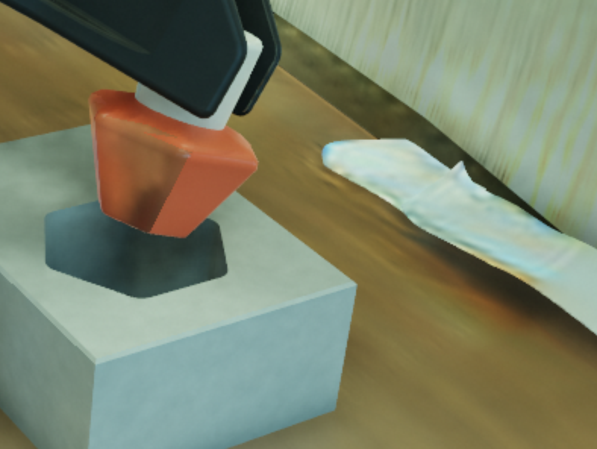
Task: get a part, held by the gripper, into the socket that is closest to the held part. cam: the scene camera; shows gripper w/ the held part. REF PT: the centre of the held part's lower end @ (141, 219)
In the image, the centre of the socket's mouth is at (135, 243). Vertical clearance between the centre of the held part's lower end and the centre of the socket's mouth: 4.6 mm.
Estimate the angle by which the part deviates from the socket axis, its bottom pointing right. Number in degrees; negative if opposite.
-14
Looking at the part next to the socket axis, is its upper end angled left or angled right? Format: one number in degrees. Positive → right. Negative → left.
14
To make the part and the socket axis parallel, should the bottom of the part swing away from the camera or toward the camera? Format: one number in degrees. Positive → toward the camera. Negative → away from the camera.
-16
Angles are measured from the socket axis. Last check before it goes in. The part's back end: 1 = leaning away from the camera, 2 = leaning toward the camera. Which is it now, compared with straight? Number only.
1
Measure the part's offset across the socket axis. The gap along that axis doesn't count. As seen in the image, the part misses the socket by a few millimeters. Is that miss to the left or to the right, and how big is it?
To the right, 0.6 mm
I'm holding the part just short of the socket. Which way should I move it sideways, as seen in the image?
Left.
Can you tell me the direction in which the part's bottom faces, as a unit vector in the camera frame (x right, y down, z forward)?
[-0.34, 0.91, 0.24]
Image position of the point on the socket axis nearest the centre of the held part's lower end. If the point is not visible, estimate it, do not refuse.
(137, 218)
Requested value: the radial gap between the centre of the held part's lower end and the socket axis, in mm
0.7 mm
